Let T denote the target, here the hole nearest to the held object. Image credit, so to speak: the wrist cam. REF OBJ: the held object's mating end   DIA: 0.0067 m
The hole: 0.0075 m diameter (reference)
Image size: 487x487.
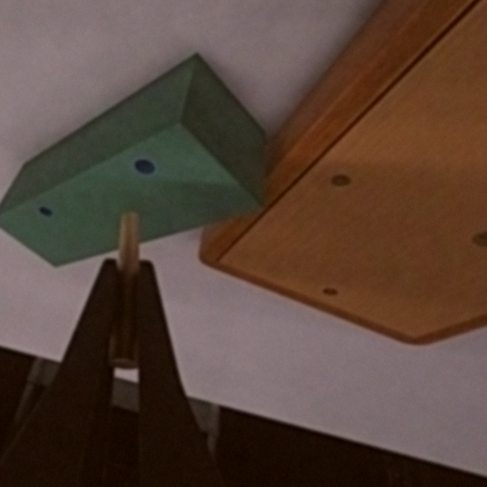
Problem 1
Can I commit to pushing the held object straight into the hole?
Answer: No. Swing the held object's tail end 12.5° left, pivoting on its leading end. Then guide it straight in.
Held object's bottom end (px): [130, 216]
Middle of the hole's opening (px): [144, 166]
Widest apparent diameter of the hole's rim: 22 px
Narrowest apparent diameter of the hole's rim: 14 px
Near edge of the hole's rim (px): [146, 159]
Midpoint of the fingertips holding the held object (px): [129, 268]
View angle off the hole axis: 48.7°
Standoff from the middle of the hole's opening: 20.9 mm
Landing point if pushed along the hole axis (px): [145, 167]
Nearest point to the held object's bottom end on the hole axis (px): [129, 216]
